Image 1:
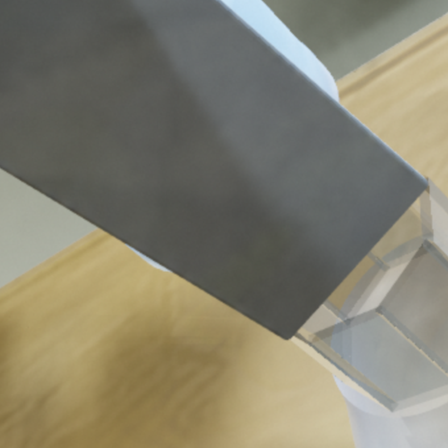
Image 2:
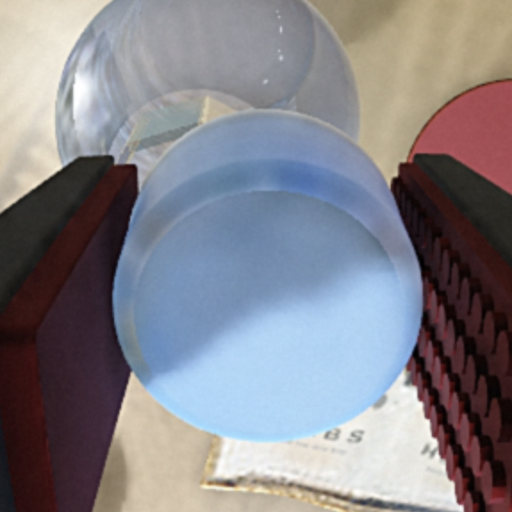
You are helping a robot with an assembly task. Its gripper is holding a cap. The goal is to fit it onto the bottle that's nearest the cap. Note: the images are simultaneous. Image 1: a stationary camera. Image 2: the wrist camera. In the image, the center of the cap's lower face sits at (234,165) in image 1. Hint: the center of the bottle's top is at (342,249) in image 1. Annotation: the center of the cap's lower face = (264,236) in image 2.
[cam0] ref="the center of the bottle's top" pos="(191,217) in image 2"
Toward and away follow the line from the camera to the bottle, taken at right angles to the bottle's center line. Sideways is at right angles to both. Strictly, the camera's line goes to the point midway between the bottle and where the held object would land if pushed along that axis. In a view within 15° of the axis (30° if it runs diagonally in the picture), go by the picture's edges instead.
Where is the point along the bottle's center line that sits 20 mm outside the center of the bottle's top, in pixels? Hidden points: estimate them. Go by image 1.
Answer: (242,156)
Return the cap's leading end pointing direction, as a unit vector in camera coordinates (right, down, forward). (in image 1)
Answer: [0.63, 0.49, 0.60]
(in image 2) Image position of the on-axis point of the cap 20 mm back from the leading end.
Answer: (268,308)
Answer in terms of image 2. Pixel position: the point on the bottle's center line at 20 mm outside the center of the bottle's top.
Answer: (182,273)
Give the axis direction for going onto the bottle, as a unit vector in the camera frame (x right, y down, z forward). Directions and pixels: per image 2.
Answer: [-0.04, -0.49, 0.87]
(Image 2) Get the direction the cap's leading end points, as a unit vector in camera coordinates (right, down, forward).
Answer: [-0.03, -0.50, 0.86]
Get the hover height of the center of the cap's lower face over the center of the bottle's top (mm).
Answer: 13.6 mm
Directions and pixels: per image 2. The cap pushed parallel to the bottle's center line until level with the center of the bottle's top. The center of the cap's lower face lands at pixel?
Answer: (262,202)
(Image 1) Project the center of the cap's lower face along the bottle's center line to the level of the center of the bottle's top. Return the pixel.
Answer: (299,225)
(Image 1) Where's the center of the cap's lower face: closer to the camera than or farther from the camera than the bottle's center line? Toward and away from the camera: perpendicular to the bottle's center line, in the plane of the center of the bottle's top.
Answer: farther
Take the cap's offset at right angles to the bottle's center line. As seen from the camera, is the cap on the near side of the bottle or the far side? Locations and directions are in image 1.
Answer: far
